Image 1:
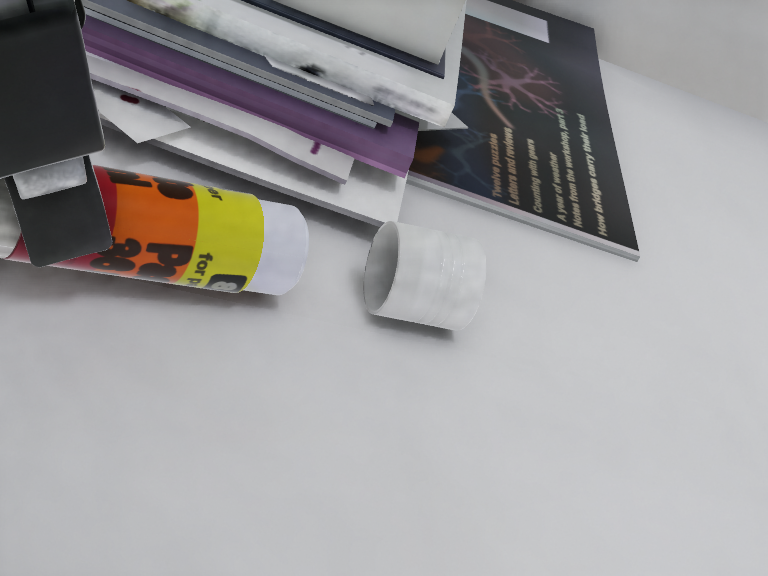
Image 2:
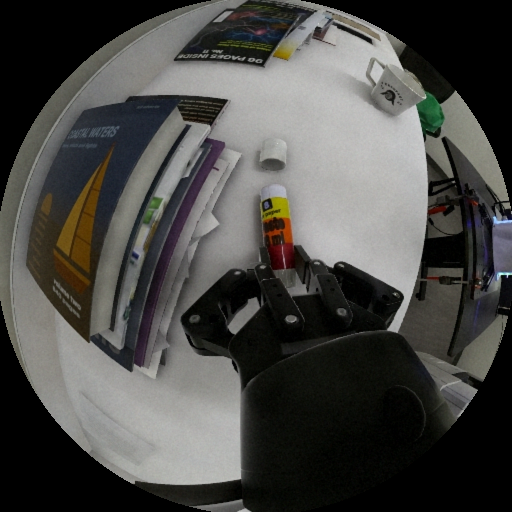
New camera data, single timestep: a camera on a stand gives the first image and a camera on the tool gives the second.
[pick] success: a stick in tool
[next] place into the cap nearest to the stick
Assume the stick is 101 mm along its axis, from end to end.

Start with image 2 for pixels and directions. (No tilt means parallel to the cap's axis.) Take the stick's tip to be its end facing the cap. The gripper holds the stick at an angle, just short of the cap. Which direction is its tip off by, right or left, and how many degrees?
Left, 10 degrees
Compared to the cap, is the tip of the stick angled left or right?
Left.
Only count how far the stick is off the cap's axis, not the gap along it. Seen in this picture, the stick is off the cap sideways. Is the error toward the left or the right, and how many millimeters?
Toward the right, 2.0 mm
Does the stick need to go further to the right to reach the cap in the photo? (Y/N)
N
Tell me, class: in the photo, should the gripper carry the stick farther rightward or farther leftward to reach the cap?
It should carry it farther leftward.
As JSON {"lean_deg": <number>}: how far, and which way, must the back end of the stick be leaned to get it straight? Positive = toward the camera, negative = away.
{"lean_deg": -3}
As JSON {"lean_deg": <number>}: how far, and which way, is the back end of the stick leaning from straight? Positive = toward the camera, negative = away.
{"lean_deg": 3}
